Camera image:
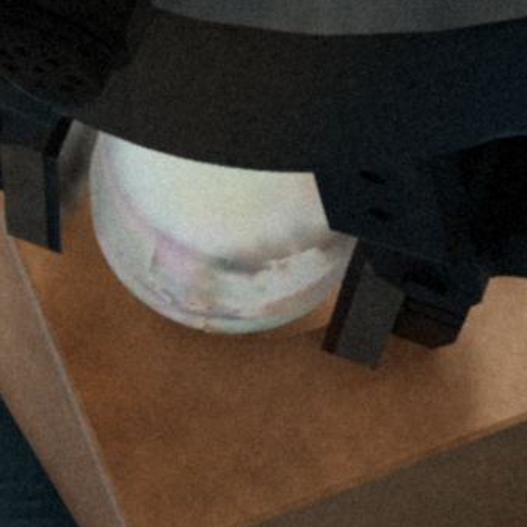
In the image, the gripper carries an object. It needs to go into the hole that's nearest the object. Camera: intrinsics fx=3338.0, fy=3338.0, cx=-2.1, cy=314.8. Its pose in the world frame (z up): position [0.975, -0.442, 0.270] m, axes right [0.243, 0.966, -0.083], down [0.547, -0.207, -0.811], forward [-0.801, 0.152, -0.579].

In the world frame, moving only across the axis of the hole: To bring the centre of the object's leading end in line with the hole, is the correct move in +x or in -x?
-x
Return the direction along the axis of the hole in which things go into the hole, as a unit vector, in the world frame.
[-0.47, 0.20, -0.86]
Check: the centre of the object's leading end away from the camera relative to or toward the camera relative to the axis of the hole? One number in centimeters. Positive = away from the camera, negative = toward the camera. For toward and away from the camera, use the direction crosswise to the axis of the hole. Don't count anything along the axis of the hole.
-0.80
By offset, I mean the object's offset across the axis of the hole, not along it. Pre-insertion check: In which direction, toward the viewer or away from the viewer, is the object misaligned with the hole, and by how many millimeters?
Toward the viewer, 8.0 mm
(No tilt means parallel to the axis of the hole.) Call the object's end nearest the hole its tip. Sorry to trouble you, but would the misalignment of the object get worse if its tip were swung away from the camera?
Yes
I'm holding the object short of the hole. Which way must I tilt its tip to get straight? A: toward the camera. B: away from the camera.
A
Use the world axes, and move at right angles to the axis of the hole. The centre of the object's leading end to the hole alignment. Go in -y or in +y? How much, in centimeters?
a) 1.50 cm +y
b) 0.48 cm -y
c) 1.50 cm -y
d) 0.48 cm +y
d
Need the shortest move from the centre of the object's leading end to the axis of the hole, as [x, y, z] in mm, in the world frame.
[-6.1, 4.8, 4.4]
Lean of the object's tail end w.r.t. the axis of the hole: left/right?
right
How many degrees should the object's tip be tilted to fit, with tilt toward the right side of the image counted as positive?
11°
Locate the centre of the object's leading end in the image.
[226, 206]
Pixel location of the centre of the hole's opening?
[258, 191]
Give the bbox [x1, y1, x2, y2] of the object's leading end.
[90, 82, 362, 334]
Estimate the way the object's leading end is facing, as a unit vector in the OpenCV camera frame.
[-0.04, 0.39, 0.92]
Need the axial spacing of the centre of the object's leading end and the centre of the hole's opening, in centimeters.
1.38 cm
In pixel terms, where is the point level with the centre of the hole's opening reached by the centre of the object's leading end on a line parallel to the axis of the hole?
[236, 257]
